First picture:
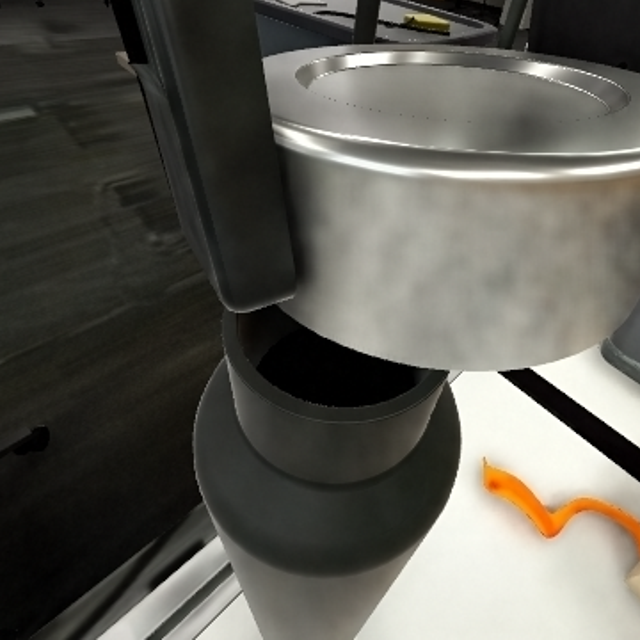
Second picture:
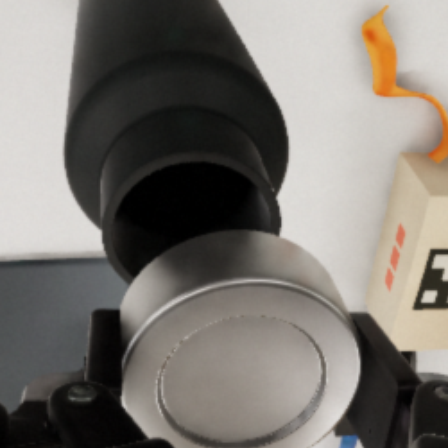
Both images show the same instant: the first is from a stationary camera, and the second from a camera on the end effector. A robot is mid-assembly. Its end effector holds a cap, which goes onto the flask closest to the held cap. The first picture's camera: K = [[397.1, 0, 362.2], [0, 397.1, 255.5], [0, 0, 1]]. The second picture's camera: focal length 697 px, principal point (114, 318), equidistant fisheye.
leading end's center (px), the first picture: (430, 226)
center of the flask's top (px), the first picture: (343, 311)
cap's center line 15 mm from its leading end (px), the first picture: (444, 130)
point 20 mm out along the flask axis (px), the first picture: (351, 235)
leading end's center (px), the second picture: (230, 331)
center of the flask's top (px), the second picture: (192, 233)
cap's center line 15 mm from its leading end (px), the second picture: (238, 368)
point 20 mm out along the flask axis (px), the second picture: (200, 278)
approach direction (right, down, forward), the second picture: [-0.02, -0.65, 0.76]
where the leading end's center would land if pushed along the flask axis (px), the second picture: (216, 265)
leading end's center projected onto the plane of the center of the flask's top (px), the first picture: (401, 335)

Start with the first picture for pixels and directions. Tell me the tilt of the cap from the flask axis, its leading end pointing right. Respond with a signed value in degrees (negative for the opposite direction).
5

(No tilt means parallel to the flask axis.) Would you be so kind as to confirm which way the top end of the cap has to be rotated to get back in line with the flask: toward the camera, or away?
Toward

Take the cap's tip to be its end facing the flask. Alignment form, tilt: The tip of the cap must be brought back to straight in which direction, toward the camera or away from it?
The tip must be brought back 4° away from the camera.

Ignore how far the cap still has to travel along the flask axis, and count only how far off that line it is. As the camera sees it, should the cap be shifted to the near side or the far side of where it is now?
the far side

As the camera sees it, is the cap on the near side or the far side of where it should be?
the near side

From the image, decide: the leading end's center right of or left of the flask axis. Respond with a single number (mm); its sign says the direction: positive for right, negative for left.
12.6

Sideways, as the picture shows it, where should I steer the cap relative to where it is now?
Further left
